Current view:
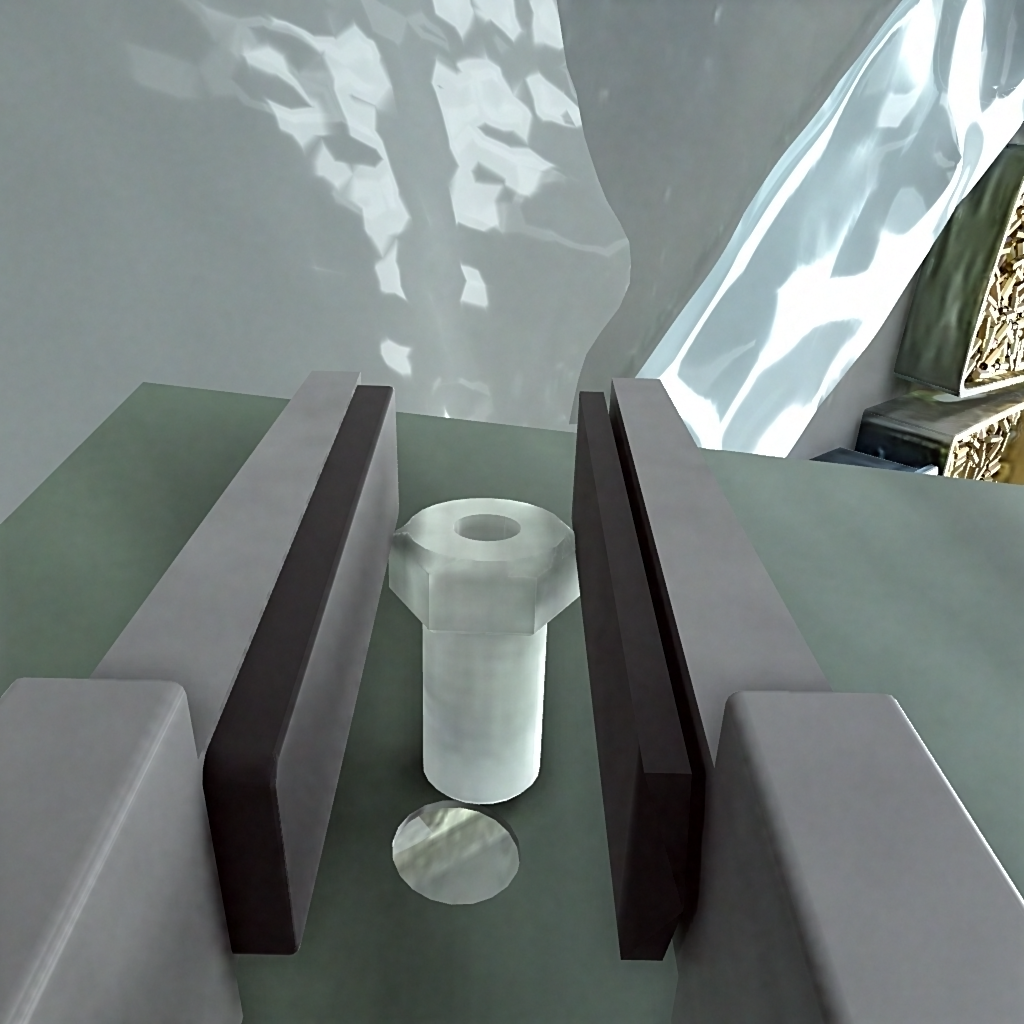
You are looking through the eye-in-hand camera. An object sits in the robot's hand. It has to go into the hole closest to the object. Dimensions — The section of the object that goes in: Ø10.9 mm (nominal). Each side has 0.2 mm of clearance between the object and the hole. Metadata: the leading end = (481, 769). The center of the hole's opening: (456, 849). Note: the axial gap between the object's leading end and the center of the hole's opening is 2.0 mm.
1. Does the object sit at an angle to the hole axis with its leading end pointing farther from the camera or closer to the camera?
closer
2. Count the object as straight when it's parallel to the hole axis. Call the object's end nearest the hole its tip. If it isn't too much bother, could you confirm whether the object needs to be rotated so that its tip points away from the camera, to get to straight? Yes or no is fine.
Yes
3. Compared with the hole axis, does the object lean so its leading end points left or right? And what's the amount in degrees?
right, 5 degrees
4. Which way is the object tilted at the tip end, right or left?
Right
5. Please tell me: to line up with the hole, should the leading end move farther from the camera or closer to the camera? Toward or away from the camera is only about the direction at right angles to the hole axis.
closer
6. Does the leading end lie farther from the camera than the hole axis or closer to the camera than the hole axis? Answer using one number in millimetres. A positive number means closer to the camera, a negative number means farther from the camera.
-8.0
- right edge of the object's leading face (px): (539, 772)
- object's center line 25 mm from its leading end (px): (487, 527)
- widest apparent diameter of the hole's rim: 128 px
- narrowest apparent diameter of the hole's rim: 103 px
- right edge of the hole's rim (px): (520, 858)
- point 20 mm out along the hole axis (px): (479, 673)
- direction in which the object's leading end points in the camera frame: [-0.03, 0.92, 0.38]
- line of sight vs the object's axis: 52 degrees
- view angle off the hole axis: 40 degrees
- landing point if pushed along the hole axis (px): (479, 784)
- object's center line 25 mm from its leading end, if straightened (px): (511, 546)
